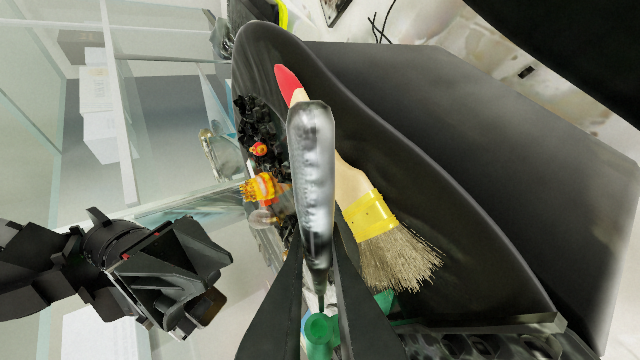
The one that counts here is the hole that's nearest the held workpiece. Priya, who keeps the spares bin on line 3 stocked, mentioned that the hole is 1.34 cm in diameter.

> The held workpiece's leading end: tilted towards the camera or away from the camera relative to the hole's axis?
towards
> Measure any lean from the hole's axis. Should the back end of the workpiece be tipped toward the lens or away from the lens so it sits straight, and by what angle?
Toward the lens, 6°
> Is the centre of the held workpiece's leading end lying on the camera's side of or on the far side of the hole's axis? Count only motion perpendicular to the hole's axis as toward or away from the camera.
far side
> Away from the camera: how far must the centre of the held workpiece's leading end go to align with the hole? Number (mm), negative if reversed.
-10.5
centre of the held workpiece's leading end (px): [321, 310]
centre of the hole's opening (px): [318, 327]
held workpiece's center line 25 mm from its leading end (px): [320, 287]
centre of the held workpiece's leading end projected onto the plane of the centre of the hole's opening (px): [321, 312]
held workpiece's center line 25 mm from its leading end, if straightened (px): [321, 291]
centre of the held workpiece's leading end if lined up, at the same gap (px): [318, 325]
